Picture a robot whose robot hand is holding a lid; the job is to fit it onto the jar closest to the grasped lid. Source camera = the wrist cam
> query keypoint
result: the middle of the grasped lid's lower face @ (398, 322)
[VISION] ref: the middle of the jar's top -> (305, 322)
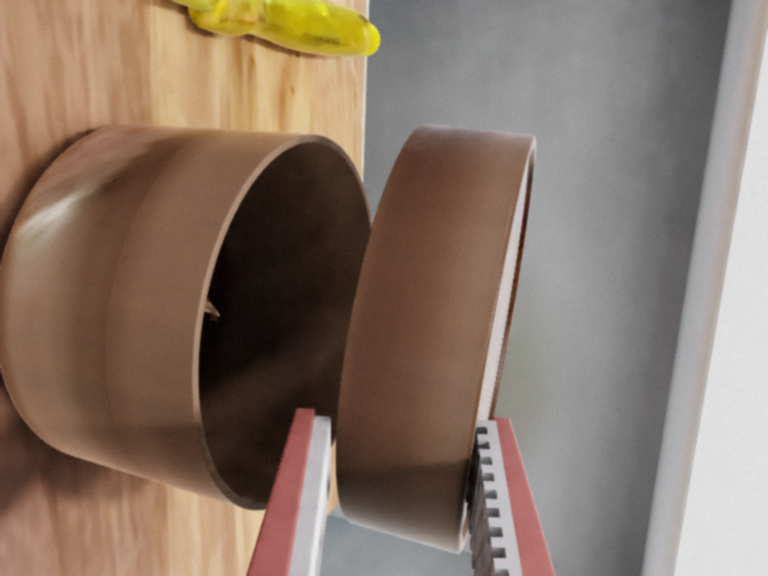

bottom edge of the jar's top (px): (273, 509)
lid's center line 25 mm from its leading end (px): (498, 341)
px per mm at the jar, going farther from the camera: 1.7
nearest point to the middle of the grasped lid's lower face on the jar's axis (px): (396, 338)
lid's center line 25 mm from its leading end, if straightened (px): (497, 338)
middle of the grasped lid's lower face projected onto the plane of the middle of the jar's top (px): (307, 308)
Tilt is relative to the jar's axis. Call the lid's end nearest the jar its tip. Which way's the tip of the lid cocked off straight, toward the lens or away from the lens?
Toward
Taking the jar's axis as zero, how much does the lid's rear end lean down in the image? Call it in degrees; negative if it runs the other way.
1
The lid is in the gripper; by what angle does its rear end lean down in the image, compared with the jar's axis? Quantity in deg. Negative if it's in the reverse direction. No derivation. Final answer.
1
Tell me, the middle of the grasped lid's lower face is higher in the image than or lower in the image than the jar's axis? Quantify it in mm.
higher, 3.9 mm
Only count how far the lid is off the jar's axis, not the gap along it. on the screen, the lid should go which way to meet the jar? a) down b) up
a
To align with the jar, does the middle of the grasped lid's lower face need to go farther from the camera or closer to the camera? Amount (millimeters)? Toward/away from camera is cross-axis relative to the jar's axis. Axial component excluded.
farther, 0.5 mm
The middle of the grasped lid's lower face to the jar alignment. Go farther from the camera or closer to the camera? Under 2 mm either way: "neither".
neither
